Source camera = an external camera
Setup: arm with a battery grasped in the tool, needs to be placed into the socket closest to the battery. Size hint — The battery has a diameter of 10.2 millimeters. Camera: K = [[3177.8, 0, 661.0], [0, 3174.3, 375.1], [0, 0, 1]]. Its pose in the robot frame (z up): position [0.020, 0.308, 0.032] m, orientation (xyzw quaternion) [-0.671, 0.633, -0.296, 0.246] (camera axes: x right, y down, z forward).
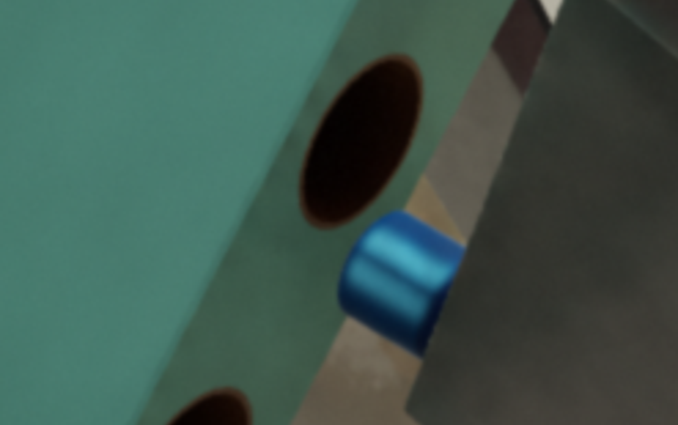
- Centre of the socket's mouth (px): (362, 142)
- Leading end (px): (371, 260)
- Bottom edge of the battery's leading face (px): (340, 311)
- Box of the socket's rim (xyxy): [304, 60, 418, 223]
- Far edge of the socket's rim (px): (398, 164)
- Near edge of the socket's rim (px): (324, 119)
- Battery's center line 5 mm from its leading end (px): (416, 287)
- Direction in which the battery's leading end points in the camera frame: [-0.80, -0.48, 0.36]
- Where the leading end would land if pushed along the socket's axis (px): (296, 216)
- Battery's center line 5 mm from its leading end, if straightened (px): (416, 286)
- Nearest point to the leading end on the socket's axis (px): (436, 184)

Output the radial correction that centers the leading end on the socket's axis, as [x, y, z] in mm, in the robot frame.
[7.3, -5.0, 2.8]

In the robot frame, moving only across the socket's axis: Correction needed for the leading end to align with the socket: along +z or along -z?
+z

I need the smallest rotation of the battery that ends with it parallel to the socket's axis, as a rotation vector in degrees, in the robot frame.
[-1, 1, 0]

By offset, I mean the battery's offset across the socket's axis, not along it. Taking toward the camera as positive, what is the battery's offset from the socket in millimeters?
3.7 mm

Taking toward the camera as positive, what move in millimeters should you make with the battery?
-3.7 mm

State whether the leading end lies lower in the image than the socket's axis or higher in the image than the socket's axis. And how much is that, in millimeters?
8.5 mm lower

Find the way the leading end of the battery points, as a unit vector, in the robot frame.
[0.57, 0.82, 0.02]
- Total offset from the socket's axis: 9.3 mm
